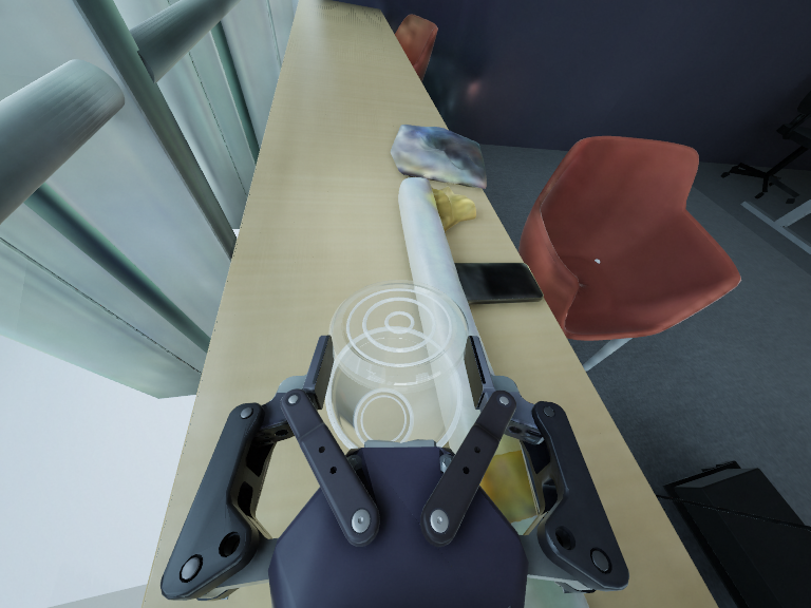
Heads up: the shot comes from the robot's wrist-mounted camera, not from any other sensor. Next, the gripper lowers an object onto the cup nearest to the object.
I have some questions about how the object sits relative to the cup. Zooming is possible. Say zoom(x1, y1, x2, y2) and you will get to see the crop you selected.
zoom(250, 170, 580, 500)
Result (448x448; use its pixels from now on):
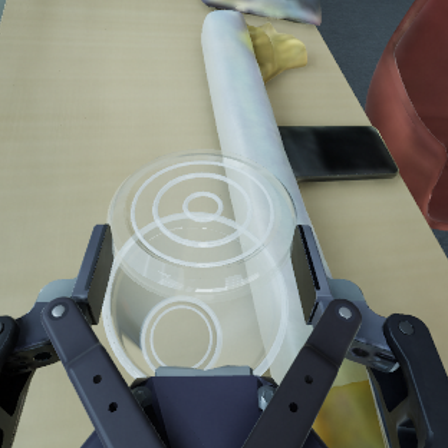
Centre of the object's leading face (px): [202, 216]
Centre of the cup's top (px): [199, 292]
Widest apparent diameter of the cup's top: 192 px
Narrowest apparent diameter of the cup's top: 185 px
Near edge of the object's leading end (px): [171, 299]
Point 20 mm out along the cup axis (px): [204, 278]
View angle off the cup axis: 17.9°
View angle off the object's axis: 41.5°
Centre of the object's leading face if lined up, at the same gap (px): [202, 282]
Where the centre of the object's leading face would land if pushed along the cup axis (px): [199, 229]
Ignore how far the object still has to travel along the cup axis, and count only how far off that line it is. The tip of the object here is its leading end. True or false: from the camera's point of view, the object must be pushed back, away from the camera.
False
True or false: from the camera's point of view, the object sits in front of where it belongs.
False
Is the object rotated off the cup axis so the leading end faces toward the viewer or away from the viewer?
Toward
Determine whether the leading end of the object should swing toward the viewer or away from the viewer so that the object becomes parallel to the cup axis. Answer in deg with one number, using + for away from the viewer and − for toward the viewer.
10.8
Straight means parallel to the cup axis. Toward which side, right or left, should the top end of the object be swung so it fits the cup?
right
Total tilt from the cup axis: 14.5°
